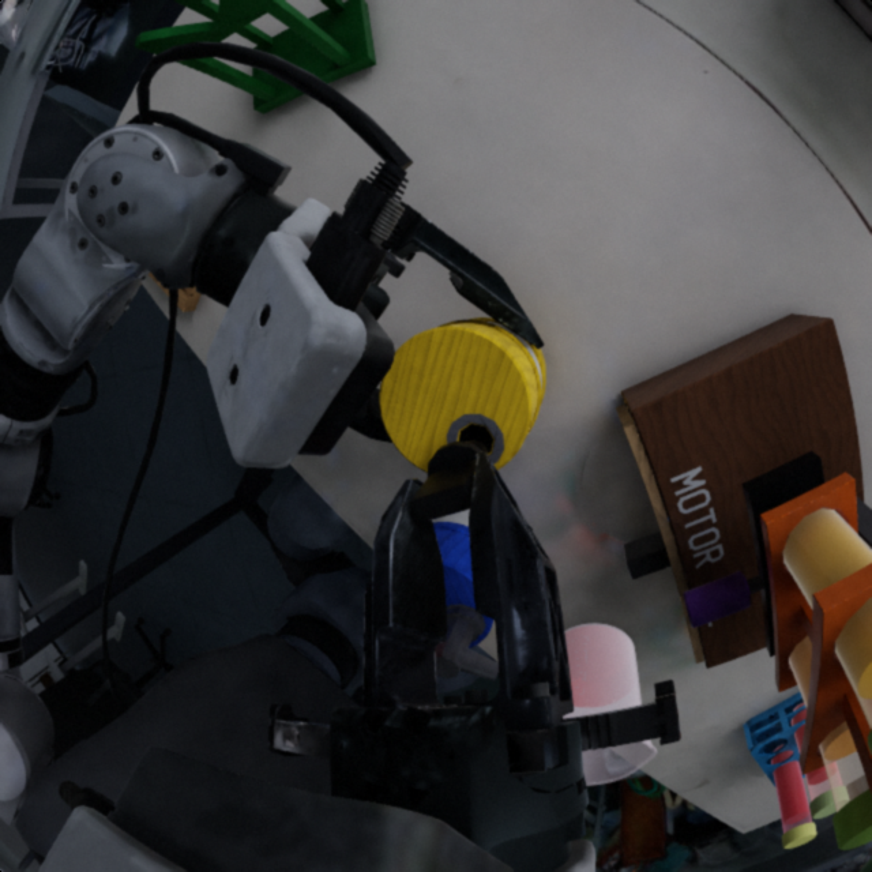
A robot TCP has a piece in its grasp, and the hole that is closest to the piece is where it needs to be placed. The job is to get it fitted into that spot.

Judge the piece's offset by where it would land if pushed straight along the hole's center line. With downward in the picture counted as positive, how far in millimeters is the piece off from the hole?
+3.6 mm
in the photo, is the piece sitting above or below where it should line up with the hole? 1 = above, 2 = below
2
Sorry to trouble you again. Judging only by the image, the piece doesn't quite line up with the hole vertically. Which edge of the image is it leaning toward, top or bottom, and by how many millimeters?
Bottom, 3.6 mm
